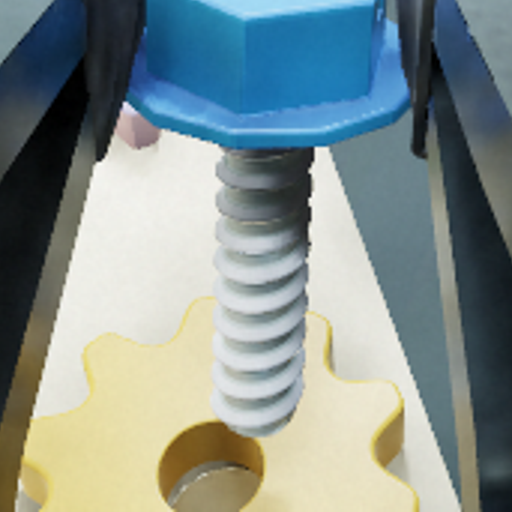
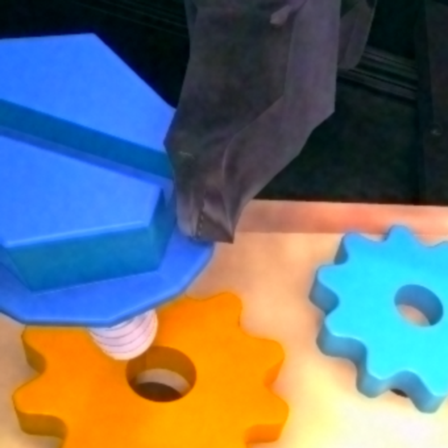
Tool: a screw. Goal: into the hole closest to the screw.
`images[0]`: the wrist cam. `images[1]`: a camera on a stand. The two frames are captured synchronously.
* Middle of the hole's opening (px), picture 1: (210, 469)
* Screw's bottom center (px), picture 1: (256, 406)
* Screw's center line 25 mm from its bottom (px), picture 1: (262, 231)
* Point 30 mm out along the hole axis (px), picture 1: (188, 322)
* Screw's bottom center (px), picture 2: (125, 333)
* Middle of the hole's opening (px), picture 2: (161, 373)
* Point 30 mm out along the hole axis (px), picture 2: (168, 279)
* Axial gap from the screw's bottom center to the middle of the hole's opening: 12.7 mm
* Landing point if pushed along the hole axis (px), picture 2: (126, 369)
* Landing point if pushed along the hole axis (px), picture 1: (263, 465)

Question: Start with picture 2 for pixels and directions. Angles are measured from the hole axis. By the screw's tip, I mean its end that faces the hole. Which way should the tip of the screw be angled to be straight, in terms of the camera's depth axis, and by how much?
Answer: Toward the camera, 15°

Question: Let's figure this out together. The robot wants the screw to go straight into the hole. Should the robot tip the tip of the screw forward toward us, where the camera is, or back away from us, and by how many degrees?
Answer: Forward toward us, 15 degrees.

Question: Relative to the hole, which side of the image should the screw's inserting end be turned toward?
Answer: Left
